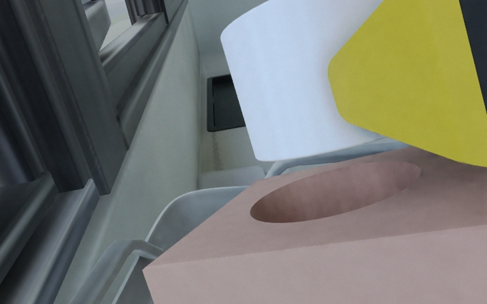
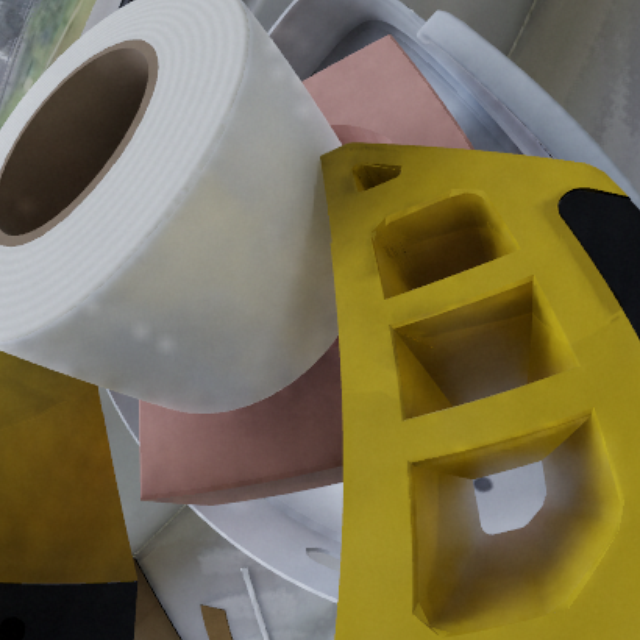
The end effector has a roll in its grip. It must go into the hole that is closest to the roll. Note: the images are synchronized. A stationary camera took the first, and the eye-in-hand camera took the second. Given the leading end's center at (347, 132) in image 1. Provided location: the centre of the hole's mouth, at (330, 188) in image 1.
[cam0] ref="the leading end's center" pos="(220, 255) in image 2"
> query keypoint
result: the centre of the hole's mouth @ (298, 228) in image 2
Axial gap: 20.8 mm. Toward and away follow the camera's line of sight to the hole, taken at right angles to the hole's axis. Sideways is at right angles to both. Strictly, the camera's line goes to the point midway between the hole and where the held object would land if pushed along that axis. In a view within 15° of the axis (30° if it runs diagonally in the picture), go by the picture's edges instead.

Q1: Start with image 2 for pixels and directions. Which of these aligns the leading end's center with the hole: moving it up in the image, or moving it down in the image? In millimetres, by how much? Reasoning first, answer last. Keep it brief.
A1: Leading end at (220, 255), hole at (298, 228)
Gap along the axis ≈ 20.8 mm
Pushed straight in, it lands at (268, 294)
Its miss has a component of 68.3 px down in the image
Scale that way ≈ 4.18 px/mm
Offset = 68.3 / 4.18 = 16.3 mm
Answer: up, 16.3 mm
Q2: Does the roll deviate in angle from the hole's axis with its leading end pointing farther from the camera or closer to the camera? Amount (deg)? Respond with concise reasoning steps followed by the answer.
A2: Leading end at (220, 255)
30 mm back along its center line: (117, 176)
If it were straight, that would be at (116, 174)
The difference has a component of 1.4 px closer to the camera
At about 3.06 px/mm, that's 1.4 / 3.06 = 0.5 mm
Its rear end leans asin(0.5 / 30) = 1° that way, so its leading end points farther from the camera
Answer: farther, 1°
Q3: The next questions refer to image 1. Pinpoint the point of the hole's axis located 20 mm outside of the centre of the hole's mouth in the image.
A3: (315, 138)
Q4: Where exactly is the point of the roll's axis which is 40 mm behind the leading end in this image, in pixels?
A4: (315, 14)
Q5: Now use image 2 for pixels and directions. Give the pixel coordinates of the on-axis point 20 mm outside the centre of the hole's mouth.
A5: (257, 183)
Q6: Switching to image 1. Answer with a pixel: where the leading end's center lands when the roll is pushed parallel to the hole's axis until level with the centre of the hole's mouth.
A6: (364, 190)
